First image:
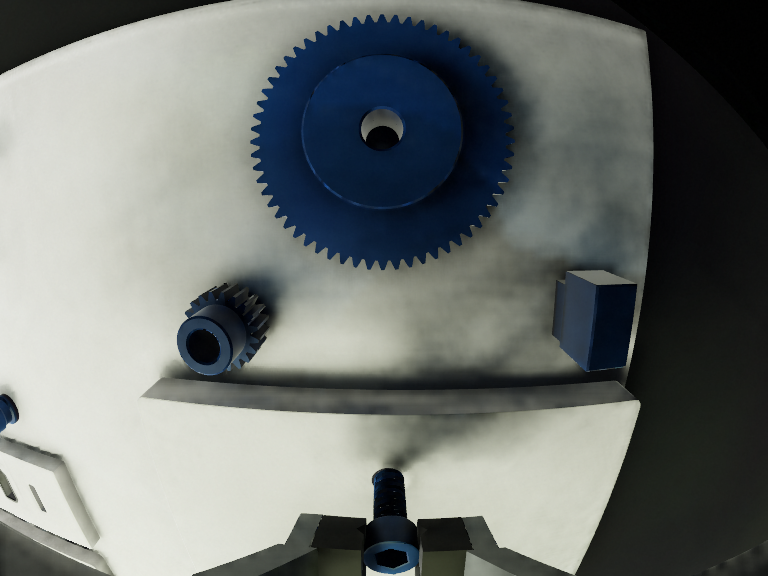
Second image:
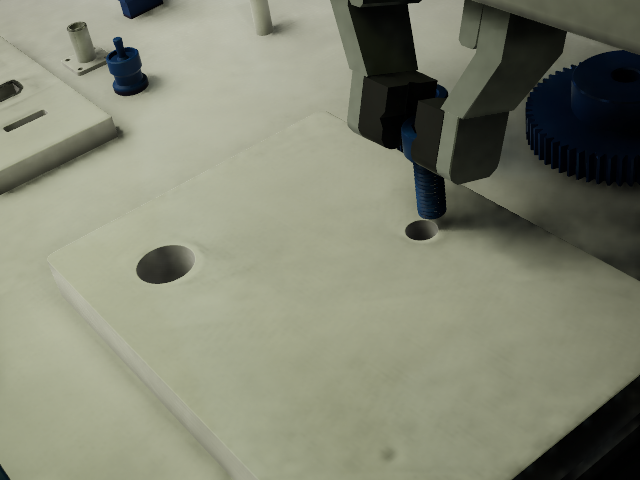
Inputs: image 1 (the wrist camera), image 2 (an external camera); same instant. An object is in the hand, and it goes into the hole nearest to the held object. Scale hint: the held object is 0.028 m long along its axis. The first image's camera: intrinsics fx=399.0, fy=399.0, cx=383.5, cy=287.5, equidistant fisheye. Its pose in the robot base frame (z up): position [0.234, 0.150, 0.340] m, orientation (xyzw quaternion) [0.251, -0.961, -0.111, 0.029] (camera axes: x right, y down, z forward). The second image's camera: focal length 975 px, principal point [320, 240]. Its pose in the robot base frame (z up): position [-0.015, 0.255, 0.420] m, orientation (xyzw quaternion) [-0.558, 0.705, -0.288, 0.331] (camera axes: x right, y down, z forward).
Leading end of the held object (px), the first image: [388, 478]
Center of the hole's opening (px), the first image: [388, 480]
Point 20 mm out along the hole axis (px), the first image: [388, 531]
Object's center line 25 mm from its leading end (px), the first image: [391, 548]
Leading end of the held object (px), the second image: [432, 210]
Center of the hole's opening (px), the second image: [421, 229]
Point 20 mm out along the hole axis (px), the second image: [415, 171]
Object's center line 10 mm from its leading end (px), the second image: [429, 181]
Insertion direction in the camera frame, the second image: [0.14, 0.78, 0.62]
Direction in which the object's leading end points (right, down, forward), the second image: [0.14, 0.77, 0.62]
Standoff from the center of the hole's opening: 4.3 mm
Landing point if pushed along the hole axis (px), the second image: [433, 222]
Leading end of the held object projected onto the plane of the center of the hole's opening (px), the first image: [388, 469]
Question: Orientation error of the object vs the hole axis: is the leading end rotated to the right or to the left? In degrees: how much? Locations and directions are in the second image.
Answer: 0 degrees
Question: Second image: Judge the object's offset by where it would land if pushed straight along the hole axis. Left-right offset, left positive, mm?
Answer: -3.4 mm
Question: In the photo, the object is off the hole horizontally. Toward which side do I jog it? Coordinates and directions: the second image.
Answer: The left side
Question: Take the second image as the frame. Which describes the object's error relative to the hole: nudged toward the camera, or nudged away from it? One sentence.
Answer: It's nudged away from the camera.
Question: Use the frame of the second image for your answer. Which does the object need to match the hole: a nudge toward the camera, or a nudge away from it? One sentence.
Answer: It needs a nudge toward the camera.
